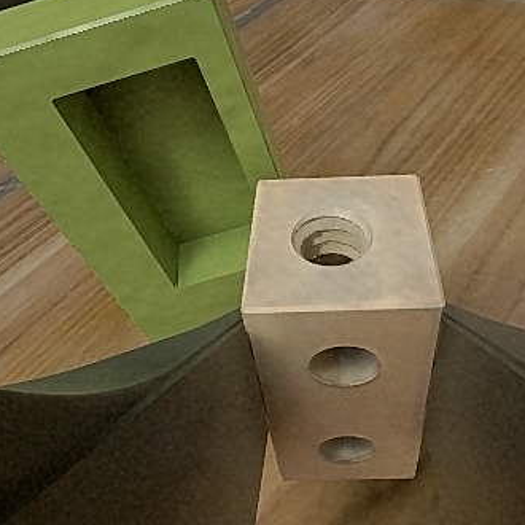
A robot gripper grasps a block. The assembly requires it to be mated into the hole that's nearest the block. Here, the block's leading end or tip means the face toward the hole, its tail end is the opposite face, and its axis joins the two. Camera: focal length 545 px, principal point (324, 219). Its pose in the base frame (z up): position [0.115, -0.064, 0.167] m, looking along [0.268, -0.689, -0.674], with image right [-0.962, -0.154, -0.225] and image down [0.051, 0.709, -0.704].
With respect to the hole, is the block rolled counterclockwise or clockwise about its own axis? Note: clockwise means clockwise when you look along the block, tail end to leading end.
Clockwise

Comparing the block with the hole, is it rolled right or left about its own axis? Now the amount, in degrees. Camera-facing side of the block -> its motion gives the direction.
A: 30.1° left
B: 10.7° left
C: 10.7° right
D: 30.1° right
C

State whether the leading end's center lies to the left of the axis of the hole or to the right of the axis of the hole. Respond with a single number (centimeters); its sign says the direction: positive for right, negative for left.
3.3

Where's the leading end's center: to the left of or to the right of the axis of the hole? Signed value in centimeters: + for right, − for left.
3.3

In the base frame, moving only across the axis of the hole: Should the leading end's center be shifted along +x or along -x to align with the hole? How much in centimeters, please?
+x, 2.9 cm

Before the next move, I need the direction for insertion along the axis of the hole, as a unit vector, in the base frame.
[0.32, -0.95, 0.00]

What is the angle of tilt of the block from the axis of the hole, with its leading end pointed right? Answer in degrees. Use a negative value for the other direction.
9.1

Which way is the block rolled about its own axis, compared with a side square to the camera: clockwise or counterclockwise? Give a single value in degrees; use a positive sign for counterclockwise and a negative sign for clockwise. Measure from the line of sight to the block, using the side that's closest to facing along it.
-0.3

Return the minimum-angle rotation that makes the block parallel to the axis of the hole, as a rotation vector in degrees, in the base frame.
[0, 0, 9]

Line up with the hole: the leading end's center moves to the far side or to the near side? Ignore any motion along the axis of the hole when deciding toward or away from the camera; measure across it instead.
Near side

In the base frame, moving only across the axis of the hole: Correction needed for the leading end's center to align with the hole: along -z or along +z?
+z

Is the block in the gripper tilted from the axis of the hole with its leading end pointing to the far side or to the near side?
Near side

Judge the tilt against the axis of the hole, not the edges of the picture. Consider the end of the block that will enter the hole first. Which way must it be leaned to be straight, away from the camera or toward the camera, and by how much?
Away from the camera, 1.6°
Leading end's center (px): (341, 283)
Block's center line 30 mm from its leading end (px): (345, 412)
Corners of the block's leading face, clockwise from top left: (257, 178), (418, 172), (400, 358), (286, 362)
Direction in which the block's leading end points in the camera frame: [-0.01, -0.68, 0.73]
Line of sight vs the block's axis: 49.9°
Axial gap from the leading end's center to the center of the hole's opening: 2.9 cm
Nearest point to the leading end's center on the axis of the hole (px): (180, 279)
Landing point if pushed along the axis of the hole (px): (320, 201)
